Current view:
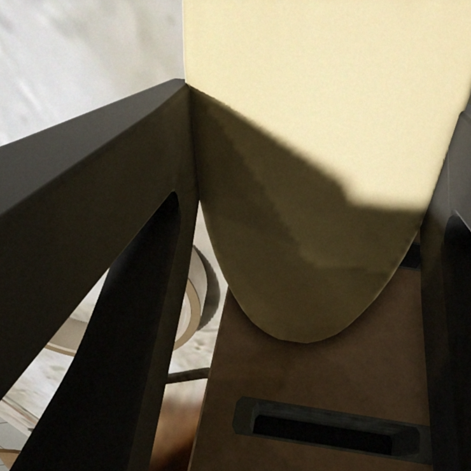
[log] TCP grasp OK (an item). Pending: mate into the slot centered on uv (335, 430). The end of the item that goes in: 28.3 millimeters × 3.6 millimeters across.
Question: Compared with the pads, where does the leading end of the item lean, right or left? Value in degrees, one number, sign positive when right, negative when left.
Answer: -1

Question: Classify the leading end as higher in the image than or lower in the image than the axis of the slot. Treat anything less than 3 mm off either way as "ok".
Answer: Higher

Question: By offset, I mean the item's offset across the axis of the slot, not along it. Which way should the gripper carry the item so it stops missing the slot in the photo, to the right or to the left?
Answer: It should carry it to the right.

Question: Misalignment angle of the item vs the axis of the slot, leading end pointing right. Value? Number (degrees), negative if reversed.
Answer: -1

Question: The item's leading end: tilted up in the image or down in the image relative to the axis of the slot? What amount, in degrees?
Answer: Down, 21°

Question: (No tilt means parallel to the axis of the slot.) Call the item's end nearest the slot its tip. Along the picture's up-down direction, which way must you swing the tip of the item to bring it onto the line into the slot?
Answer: Upward

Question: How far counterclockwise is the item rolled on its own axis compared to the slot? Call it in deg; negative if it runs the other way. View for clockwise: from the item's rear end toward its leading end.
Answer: 0
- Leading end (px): (293, 335)

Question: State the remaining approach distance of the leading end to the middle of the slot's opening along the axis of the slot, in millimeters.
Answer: Hard to tell from nearly end-on: roughly 0 to 6 mm. A look from the side would help.
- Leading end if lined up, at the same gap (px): (337, 428)
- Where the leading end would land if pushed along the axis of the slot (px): (292, 338)
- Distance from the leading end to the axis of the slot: 17.9 mm
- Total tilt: 21°
